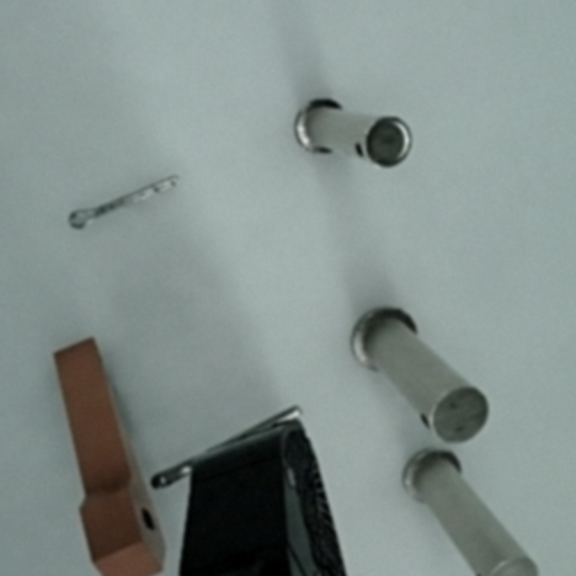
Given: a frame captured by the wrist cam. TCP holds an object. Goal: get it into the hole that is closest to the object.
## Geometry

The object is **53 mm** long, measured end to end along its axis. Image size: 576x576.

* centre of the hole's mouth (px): [147, 518]
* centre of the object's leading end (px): [151, 485]
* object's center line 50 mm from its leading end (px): [291, 414]
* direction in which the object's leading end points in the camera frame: [-0.90, 0.44, -0.07]

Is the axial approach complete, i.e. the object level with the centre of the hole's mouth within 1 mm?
no
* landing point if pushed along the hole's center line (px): [136, 492]

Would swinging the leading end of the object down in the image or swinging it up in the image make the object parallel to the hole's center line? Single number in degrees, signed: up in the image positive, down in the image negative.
+3

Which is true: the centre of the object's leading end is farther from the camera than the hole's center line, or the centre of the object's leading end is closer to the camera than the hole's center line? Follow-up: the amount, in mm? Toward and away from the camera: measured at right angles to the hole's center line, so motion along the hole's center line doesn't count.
Unclear from this view: somewhere between 8.0 mm closer and 3.0 mm farther. I'd look again from closer, or from another side.
